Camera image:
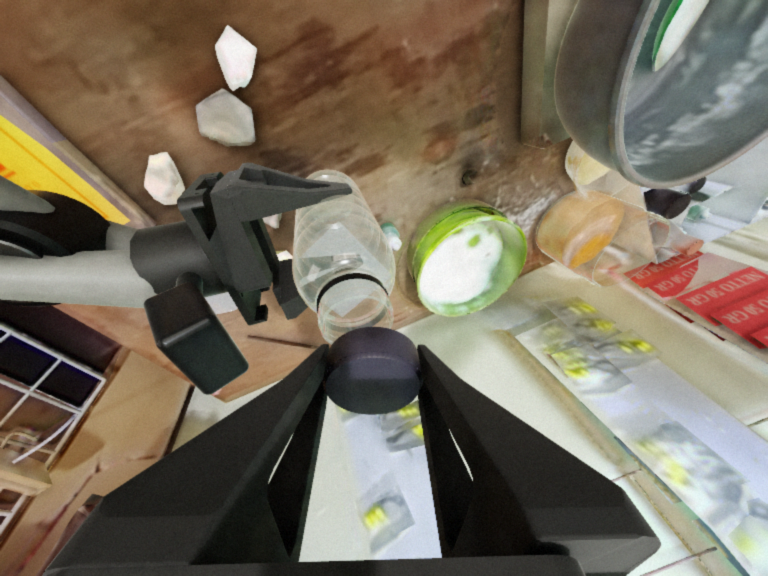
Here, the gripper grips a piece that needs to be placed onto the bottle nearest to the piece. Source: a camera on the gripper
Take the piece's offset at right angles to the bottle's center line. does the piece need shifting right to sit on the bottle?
no
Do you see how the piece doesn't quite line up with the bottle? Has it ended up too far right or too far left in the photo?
It's ended up too far right.
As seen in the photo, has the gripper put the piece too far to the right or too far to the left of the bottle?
It has put it too far to the right.
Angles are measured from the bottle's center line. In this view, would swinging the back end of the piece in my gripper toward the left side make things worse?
Yes
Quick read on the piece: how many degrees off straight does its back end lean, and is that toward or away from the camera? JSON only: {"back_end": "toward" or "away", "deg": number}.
{"back_end": "toward", "deg": 4}
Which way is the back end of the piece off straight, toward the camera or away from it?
Toward the camera, by 4°.
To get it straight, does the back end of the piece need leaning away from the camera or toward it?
Away from the camera
